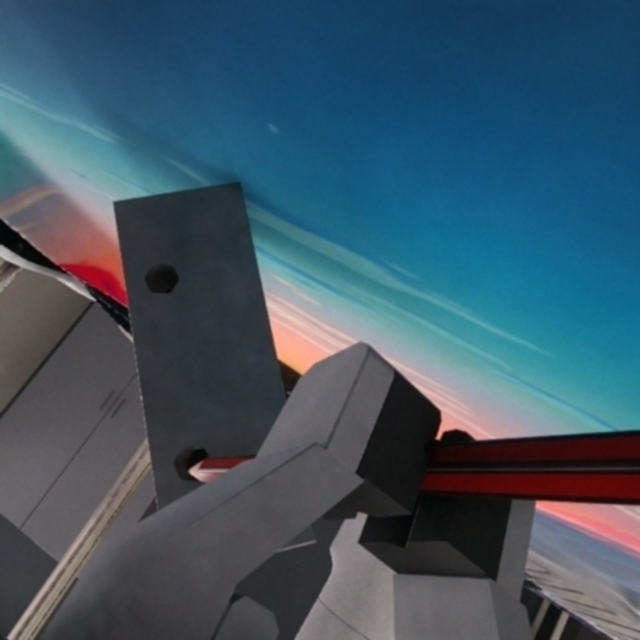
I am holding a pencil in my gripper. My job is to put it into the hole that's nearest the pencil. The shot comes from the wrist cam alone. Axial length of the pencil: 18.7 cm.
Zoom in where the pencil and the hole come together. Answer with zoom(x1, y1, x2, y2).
zoom(120, 420, 230, 530)
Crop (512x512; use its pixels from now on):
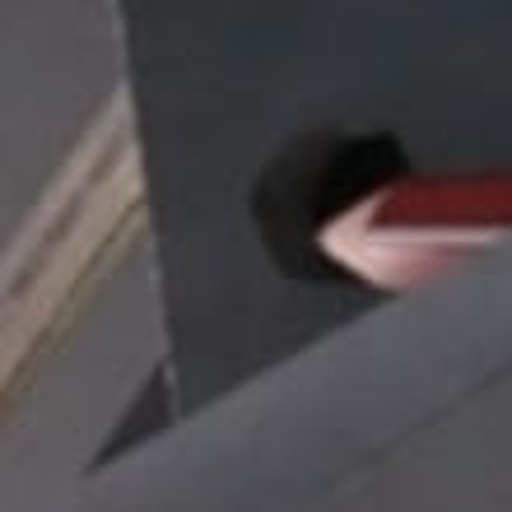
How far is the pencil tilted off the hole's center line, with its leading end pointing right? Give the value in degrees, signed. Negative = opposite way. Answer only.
-26
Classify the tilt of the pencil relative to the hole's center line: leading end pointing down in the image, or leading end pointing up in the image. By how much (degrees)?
0°
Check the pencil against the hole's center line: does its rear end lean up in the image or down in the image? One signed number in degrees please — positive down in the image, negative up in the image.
0
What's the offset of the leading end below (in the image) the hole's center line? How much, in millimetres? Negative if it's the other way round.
+2.3
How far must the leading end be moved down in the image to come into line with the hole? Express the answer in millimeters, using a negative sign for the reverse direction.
-2.3
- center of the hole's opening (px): [336, 201]
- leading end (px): [319, 237]
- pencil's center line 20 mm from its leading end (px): [429, 236]
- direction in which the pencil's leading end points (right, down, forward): [-0.51, 0.23, 0.83]
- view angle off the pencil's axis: 18°
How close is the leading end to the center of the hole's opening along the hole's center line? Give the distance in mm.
Hard to tell when looking along the axis: roughly 0 to 12 mm. A side view would help.
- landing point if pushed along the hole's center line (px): [337, 237]
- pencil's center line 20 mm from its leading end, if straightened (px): [268, 237]
